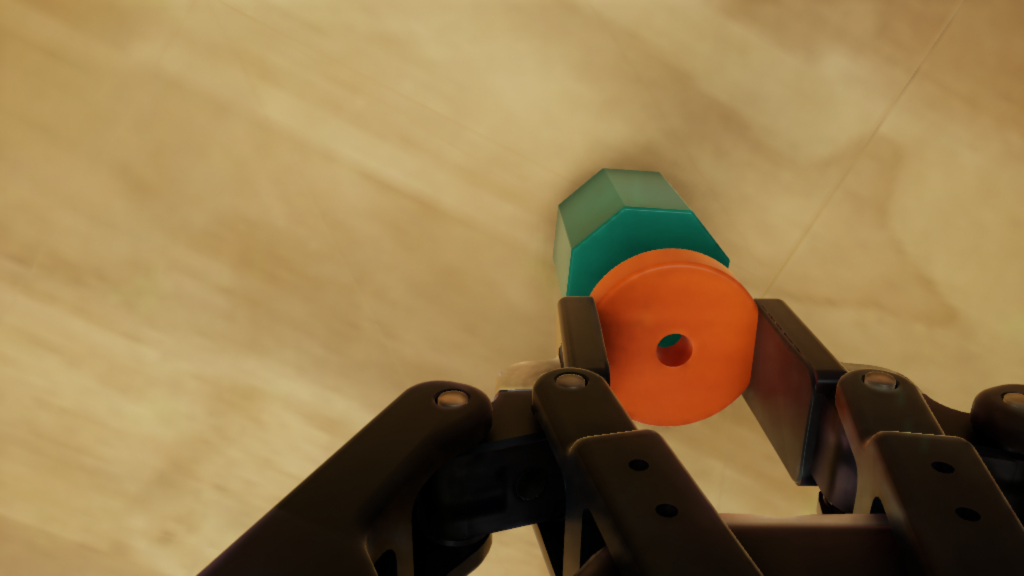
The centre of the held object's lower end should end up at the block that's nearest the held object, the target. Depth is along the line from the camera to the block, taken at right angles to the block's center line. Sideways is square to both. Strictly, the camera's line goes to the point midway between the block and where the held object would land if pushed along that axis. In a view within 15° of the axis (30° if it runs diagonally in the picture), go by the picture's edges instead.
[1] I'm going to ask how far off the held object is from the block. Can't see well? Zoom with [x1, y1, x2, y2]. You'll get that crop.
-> [520, 150, 830, 460]
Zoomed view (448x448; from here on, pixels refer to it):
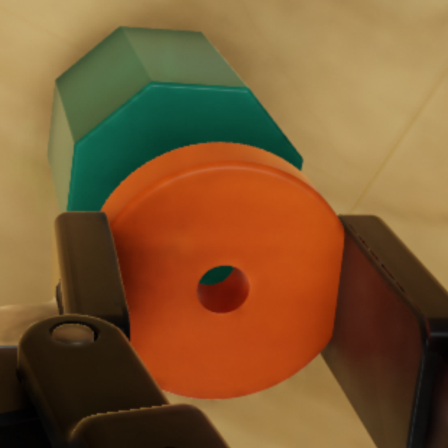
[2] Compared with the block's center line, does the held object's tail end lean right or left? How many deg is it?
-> left, 1°
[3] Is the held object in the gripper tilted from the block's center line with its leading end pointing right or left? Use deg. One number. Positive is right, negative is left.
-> +1
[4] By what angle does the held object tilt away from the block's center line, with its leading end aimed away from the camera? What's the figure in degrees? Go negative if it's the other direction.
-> +2
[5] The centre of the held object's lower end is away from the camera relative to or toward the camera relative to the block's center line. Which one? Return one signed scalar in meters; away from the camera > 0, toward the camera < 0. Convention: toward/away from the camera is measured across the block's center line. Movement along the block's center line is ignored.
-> +0.0030
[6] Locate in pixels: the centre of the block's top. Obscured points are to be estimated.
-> [182, 196]
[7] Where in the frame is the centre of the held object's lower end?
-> [209, 259]
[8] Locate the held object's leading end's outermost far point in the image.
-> [258, 356]
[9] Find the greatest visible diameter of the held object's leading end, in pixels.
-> 252 px
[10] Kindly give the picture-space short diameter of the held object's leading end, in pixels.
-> 224 px
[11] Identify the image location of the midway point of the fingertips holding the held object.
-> [210, 272]
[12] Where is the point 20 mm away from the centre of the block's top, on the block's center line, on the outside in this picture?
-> [208, 247]
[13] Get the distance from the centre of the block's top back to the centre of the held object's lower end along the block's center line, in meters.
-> 0.0177 m
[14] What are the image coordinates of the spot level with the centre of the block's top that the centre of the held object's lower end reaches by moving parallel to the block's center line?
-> [186, 213]
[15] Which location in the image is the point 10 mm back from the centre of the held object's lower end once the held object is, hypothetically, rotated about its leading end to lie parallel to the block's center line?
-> [224, 289]
